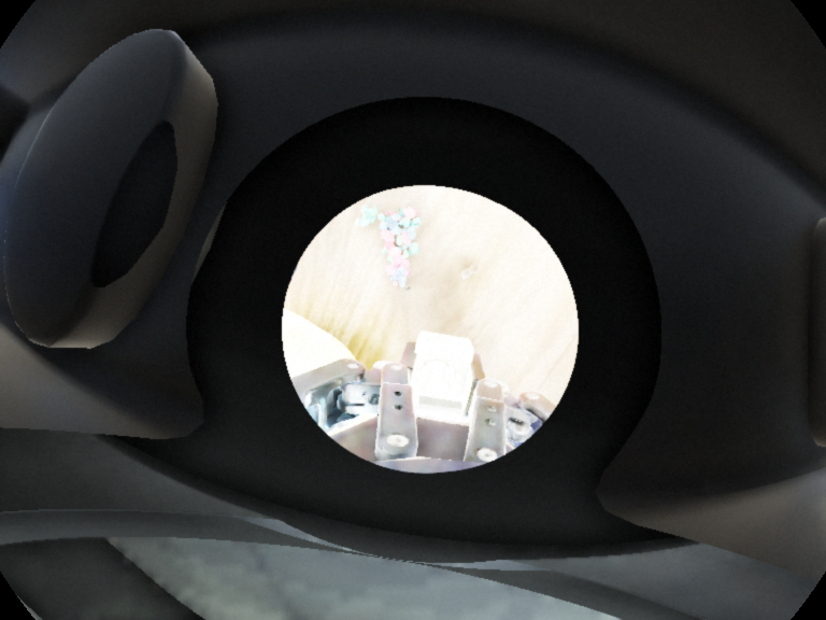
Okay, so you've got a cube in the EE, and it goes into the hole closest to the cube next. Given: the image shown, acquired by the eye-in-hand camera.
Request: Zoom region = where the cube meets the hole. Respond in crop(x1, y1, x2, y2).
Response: crop(370, 320, 510, 460)
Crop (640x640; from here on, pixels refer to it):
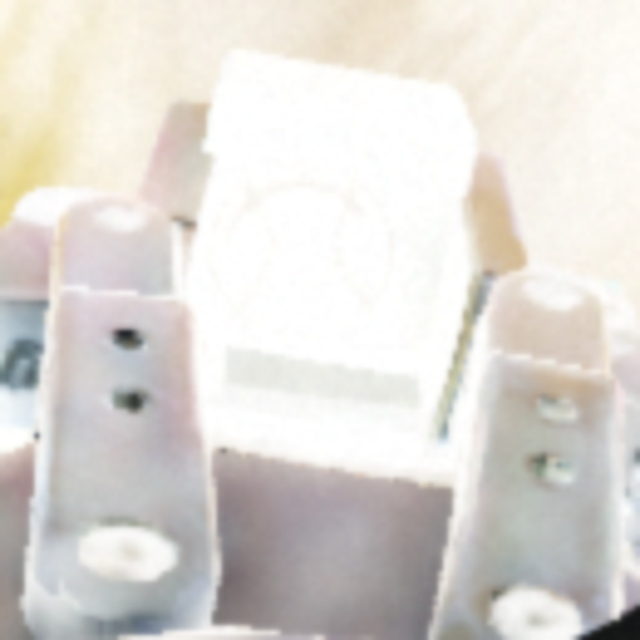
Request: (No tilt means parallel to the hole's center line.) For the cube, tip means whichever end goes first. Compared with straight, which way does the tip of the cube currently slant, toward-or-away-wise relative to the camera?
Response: Toward the camera
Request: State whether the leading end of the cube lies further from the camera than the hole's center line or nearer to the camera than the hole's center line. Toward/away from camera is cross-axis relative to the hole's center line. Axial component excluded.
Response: Nearer
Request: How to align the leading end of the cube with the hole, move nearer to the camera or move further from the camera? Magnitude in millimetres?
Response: Further, 6.7 mm
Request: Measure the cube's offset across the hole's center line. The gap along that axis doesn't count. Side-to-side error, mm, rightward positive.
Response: -4.7 mm
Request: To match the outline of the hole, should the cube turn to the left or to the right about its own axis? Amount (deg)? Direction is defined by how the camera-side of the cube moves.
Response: Left, 4.8°
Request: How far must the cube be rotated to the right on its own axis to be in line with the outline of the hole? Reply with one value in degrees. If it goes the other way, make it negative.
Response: -4.8
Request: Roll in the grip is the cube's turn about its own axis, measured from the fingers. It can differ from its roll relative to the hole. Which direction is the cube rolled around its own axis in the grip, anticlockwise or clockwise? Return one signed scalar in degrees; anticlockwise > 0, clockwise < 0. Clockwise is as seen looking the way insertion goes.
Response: -0.6
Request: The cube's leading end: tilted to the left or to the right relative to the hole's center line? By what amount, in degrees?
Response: Left, 4.7°
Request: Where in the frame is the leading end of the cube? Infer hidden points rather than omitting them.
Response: (302, 318)
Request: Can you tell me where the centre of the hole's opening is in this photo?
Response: (334, 355)
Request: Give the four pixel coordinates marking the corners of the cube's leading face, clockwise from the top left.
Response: (193, 260), (414, 298), (427, 382), (170, 339)
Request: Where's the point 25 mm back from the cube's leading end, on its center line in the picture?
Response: (338, 127)
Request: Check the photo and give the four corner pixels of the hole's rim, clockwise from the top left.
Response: (230, 293), (460, 321), (456, 426), (188, 392)
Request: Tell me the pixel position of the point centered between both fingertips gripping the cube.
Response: (321, 201)
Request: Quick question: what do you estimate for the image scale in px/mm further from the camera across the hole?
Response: 3.2
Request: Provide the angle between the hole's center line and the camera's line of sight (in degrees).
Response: 65.1°
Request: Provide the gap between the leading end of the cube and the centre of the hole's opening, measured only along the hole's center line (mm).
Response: 7.8 mm
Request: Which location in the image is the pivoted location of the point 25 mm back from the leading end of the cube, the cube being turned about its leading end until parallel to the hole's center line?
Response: (321, 129)
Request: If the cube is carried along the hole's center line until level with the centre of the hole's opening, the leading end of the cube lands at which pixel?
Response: (296, 373)
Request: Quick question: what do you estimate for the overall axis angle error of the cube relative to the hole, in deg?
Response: 6.1°
